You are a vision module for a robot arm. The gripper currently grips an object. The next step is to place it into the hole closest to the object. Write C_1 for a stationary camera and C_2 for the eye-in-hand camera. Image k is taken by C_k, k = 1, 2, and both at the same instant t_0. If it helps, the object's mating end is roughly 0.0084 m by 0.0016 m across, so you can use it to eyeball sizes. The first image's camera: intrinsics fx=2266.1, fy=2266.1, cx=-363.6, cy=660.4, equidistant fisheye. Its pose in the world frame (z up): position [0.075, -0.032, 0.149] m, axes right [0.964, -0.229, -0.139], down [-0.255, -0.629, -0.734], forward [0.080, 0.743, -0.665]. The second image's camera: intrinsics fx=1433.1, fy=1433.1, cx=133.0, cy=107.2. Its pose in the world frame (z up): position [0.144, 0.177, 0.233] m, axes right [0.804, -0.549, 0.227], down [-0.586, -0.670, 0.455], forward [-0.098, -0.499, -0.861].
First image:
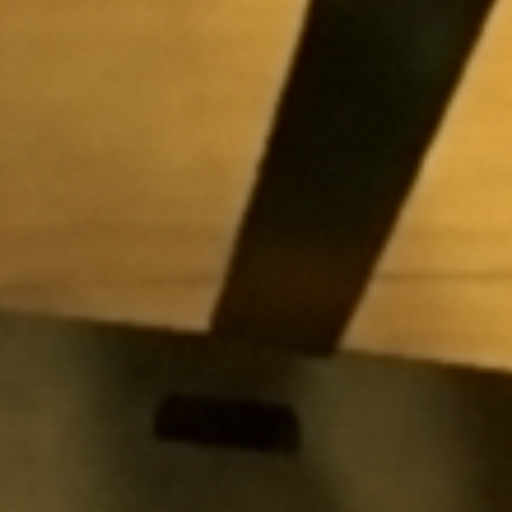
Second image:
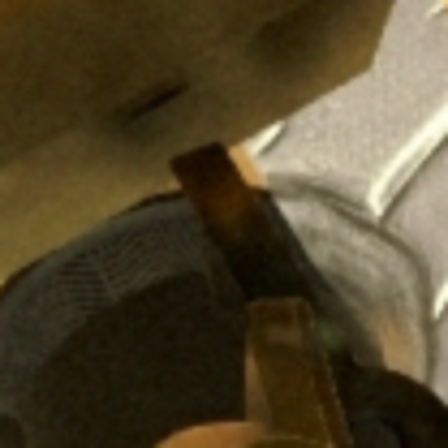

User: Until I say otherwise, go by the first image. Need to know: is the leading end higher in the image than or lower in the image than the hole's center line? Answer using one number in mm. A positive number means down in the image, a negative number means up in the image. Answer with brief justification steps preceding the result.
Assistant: Leading end at [268, 343], hole at [228, 423]
Gap along the axis ≈ 9.6 mm
Pushed straight in, it lands at [224, 388]
Its miss has a component of 35.1 px up in the image
Scale that way ≈ 14.81 px/mm
Offset = 35.1 / 14.81 = 2.4 mm
Answer: -2.4

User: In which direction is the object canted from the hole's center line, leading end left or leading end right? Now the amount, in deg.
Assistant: 4 deg right

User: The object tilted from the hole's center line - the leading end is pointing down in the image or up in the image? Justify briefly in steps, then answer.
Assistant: Leading end at [268, 343]
30 mm back along its center line: [386, 51]
If it were straight, that would be at [447, 160]
The difference has a component of 112.0 px up in the image
At about 18.53 px/mm, that's 112.0 / 18.53 = 6.0 mm
Its back end leans asin(6.0 / 30) = 12° that way, so its leading end points down in the image
Answer: down
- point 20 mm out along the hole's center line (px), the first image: [327, 328]
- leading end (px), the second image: [193, 149]
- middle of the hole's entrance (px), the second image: [157, 101]
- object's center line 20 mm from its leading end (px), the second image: [264, 263]
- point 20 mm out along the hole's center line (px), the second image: [235, 216]
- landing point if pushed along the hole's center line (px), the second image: [156, 95]
